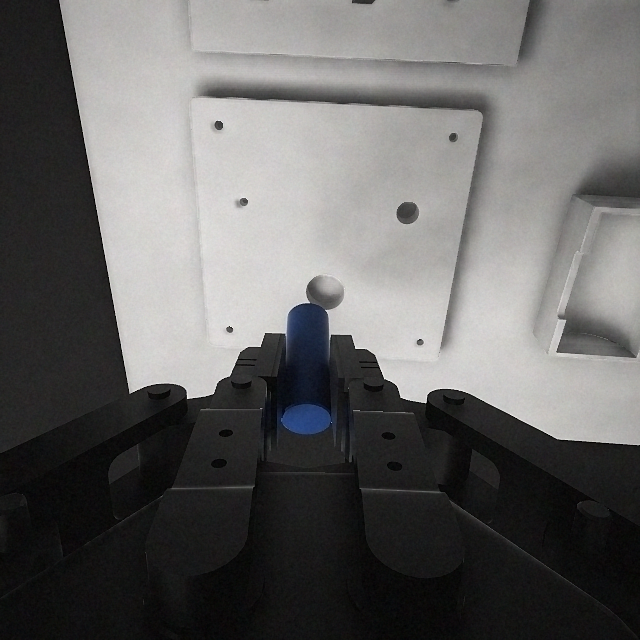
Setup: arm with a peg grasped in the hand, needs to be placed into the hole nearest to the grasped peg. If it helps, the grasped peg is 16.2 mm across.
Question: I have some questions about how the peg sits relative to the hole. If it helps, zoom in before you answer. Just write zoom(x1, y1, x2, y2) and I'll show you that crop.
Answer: zoom(190, 240, 440, 490)
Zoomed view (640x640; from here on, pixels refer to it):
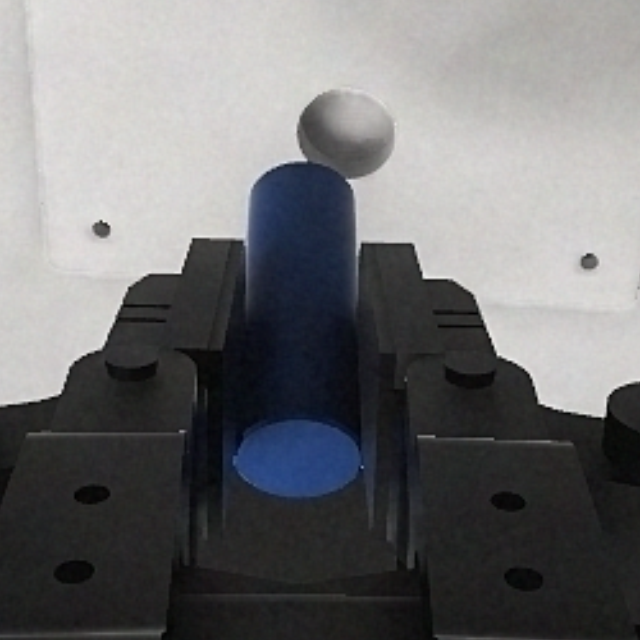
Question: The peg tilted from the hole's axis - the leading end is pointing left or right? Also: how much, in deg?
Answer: Left, 6°
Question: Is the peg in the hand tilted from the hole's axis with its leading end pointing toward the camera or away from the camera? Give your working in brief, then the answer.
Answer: Leading end at (302, 201)
30 mm back along its center line: (300, 345)
If it were straight, that would be at (282, 305)
The difference has a component of 40.5 px away from the camera
At about 6.31 px/mm, that's 40.5 / 6.31 = 6.4 mm
Its rear end leans asin(6.4 / 30) = 12° that way, so its leading end points toward the camera
=> Toward
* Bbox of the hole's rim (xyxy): [297, 88, 395, 178]
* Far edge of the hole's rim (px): (339, 178)
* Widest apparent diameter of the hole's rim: 98 px
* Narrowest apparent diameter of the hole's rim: 89 px
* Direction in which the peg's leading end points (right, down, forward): [-0.01, -0.65, 0.76]
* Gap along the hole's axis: 29.5 mm
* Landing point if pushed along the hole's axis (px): (316, 124)
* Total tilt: 14°
